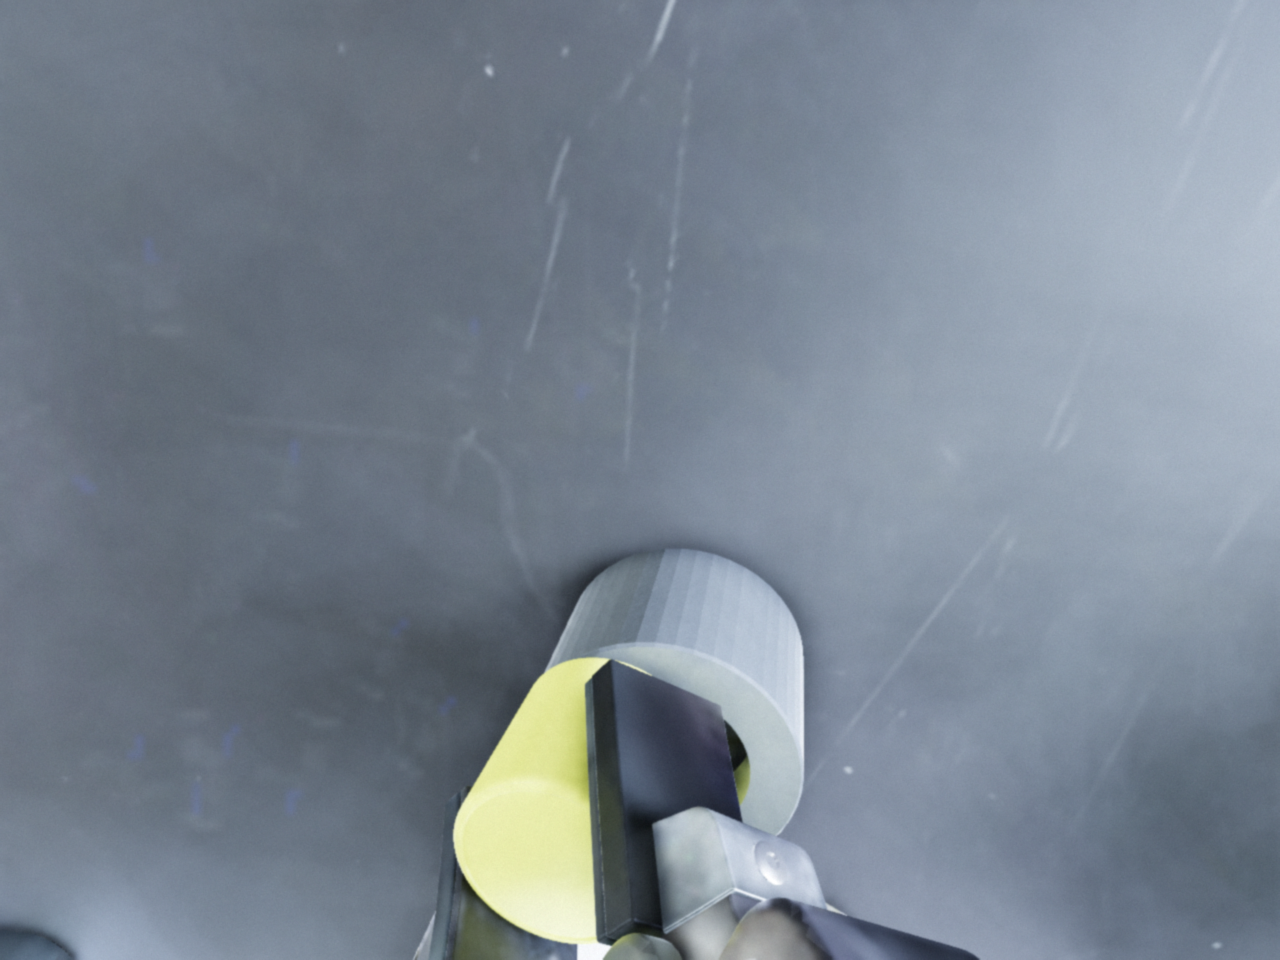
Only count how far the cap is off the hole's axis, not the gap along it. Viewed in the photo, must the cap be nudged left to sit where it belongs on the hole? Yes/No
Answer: No
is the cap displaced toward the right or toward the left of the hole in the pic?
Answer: toward the left
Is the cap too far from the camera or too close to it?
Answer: Too close to the camera, by 5 mm.
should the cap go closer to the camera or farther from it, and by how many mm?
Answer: farther from the camera, 5 mm
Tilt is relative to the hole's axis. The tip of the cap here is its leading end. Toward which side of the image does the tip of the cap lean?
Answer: Right
